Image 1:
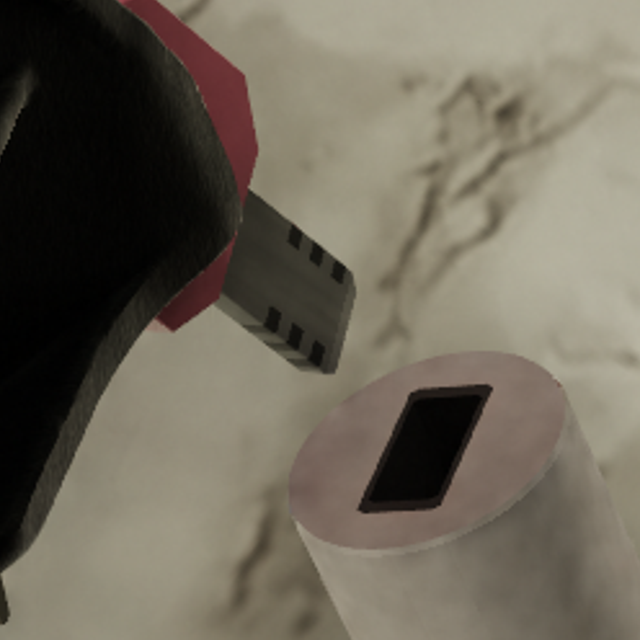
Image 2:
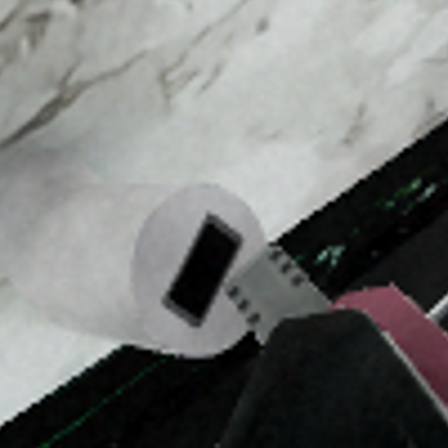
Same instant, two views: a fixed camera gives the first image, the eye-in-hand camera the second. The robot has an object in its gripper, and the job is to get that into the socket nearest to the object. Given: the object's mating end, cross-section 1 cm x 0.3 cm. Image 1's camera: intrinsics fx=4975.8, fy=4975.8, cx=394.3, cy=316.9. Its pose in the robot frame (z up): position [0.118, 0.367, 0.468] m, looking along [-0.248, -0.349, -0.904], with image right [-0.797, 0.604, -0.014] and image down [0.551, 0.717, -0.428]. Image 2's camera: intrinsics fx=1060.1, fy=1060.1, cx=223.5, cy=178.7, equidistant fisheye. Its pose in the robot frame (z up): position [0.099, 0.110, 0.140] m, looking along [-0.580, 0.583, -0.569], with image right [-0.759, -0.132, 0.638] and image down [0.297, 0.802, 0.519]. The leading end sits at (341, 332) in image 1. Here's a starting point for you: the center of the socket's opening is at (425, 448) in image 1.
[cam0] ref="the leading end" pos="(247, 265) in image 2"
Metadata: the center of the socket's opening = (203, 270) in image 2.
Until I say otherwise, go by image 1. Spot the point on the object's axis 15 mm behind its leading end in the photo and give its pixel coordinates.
(260, 268)
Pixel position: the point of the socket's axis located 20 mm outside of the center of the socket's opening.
(348, 282)
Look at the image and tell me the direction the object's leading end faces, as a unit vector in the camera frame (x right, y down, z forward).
[0.47, 0.38, 0.80]
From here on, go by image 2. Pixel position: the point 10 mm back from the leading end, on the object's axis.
(273, 295)
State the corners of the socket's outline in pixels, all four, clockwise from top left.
(208, 220), (238, 244), (199, 321), (167, 298)
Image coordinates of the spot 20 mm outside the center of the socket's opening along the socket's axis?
(287, 278)
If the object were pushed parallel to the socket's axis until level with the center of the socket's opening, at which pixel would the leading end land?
(190, 260)
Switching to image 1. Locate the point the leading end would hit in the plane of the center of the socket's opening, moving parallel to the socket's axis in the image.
(396, 449)
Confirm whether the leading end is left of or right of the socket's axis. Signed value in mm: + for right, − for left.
-2
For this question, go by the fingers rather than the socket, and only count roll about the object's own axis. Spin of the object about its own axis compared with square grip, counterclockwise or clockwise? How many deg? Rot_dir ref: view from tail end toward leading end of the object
Clockwise, 1 deg
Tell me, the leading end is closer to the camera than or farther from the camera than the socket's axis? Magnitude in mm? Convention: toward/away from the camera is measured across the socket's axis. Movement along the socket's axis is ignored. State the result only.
Farther, 2 mm
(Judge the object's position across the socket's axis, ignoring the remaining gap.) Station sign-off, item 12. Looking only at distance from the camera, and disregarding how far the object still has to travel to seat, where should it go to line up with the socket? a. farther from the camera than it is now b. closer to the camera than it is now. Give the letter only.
b
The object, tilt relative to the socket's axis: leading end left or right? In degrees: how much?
Right, 16 deg
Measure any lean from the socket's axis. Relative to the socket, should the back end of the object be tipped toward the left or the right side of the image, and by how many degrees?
Toward the right side, 16 degrees
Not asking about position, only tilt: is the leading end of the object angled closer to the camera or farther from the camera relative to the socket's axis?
Farther
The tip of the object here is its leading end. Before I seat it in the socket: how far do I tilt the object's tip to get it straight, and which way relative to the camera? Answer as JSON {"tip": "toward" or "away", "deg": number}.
{"tip": "toward", "deg": 22}
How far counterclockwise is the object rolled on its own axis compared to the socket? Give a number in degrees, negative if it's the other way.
-8
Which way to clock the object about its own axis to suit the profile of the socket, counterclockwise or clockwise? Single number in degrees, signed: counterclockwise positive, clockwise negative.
8
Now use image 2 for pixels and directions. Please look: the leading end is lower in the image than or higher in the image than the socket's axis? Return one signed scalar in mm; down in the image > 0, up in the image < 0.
-1
